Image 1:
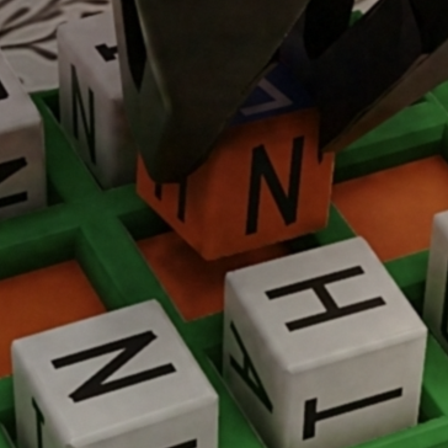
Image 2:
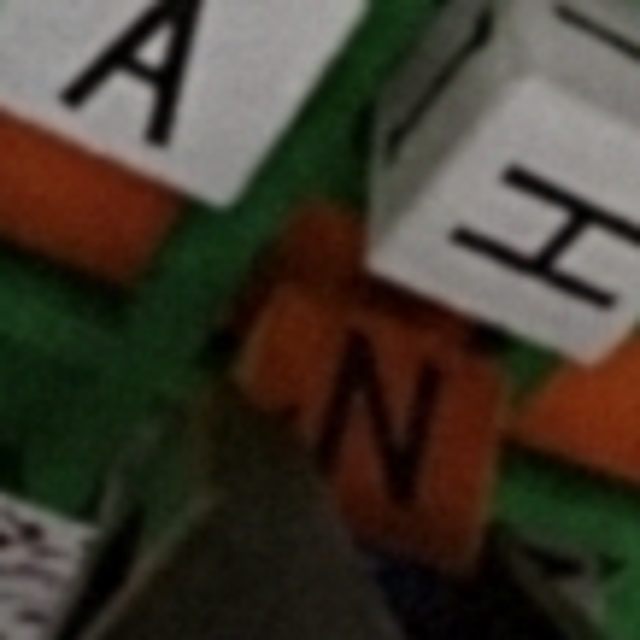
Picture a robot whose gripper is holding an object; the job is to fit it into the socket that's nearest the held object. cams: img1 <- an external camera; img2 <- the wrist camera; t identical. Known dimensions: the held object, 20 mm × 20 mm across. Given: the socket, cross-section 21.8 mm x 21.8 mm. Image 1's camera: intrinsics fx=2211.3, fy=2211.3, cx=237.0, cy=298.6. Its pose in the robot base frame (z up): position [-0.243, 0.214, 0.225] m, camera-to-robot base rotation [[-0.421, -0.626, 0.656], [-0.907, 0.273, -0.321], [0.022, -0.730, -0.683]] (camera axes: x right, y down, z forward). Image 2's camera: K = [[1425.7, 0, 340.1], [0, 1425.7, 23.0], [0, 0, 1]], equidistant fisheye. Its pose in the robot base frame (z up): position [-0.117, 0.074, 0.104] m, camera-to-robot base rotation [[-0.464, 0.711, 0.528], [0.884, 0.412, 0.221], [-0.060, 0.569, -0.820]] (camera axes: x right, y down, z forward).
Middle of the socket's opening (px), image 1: (227,244)
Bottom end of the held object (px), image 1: (230,213)
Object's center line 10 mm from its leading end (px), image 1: (235,150)
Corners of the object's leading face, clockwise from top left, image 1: (132,195), (254,164), (330,232), (205,266)
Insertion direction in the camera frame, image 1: [-0.02, 0.73, 0.68]
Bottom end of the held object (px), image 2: (358,380)
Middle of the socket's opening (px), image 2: (362,333)
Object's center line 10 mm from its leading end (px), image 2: (332,476)
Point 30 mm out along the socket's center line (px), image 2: (341,628)
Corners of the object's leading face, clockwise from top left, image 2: (288,267), (517,363), (418,476), (213,393)
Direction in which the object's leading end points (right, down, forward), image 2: [0.21, -0.60, 0.77]
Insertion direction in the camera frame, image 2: [0.06, -0.57, 0.82]
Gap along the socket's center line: 5.9 mm
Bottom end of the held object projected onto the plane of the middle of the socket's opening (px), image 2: (361,329)
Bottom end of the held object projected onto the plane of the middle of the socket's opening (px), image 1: (229,245)
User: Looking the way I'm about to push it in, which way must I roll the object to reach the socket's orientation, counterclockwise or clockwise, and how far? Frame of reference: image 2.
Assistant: Clockwise, 6°.
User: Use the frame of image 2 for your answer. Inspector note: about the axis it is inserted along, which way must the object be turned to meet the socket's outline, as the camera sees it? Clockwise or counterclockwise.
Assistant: clockwise
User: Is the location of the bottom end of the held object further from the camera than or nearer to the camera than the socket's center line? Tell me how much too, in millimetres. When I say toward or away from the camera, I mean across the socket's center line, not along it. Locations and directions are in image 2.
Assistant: 0.4 mm nearer
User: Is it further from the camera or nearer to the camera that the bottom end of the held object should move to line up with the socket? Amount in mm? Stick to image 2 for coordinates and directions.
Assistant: 0.4 mm further
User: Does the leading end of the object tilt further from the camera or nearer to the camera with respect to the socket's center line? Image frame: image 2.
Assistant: Nearer
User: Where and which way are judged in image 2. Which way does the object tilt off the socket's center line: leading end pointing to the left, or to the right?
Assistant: Right
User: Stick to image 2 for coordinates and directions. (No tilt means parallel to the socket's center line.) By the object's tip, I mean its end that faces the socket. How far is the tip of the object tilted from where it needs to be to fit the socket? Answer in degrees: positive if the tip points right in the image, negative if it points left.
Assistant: +9°
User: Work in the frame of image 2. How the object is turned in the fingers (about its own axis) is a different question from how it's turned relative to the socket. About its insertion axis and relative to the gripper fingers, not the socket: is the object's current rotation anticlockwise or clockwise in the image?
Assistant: anticlockwise
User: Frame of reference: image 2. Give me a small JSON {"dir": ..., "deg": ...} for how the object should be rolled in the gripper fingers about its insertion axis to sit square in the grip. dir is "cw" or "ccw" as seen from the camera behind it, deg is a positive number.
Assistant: {"dir": "cw", "deg": 13}
